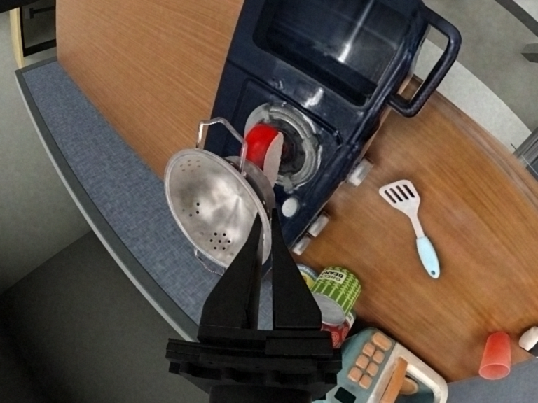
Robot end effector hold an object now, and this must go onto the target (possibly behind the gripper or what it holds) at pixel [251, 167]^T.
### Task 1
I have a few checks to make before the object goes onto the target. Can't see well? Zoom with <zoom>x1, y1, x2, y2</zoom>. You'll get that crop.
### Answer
<zoom>200, 140, 310, 250</zoom>
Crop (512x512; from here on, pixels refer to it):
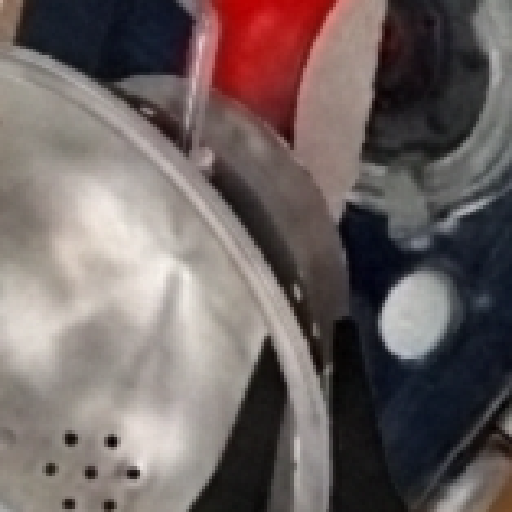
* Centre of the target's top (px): [238, 130]
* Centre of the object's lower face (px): [197, 242]
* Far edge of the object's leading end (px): [105, 300]
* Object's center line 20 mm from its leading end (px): [122, 298]
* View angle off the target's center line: 48 degrees
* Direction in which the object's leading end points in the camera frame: [0.53, -0.47, 0.71]
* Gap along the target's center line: 23 mm
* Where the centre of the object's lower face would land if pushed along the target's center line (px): [279, 185]
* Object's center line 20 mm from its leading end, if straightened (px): [116, 299]
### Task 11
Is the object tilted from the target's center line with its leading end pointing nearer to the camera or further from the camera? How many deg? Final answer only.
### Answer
4 degrees further
